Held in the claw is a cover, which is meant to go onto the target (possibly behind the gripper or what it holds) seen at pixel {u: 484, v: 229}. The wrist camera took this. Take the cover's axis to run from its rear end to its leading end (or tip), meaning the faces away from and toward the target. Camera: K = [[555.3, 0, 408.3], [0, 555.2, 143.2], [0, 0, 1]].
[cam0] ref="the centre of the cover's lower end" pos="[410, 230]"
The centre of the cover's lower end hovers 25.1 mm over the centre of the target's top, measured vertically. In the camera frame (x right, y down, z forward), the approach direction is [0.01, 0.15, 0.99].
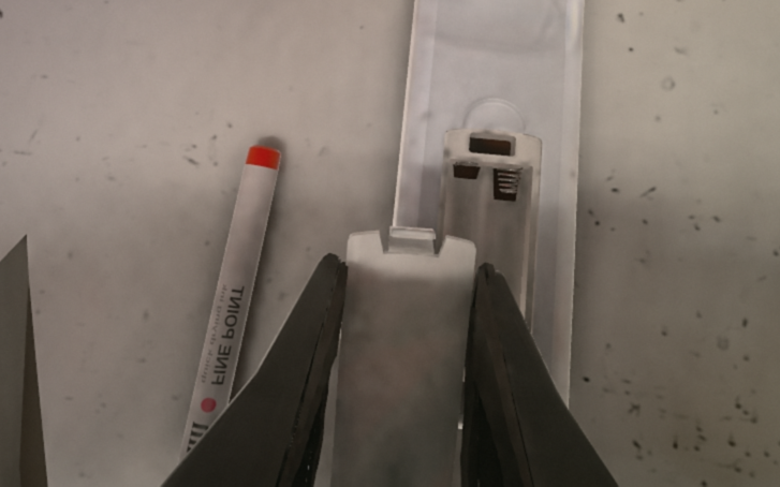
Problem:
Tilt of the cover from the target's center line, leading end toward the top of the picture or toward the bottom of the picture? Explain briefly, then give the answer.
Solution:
Leading end at [410, 230]
10 mm back along its center line: [412, 245]
If it were straight, that would be at [410, 230]
The difference has a component of 15.0 px toward the bottom of the picture
At about 5.29 px/mm, that's 15.0 / 5.29 = 2.8 mm
Its rear end leans asin(2.8 / 10) = 16° that way, so its leading end points toward the top of the picture
Final answer: up
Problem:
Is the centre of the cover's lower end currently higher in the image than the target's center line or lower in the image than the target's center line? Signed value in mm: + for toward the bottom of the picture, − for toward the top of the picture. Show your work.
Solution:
Leading end at [410, 230], target at [484, 229]
Gap along the axis ≈ 25.1 mm
Pushed straight on, it lands at [411, 230]
Its miss has a component of 0.7 px toward the bottom of the picture
Scale that way ≈ 3.98 px/mm
Offset = 0.7 / 3.98 = 0.2 mm
Final answer: +0.2
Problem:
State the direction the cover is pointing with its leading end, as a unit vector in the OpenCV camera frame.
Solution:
[-0.03, -0.14, 0.99]
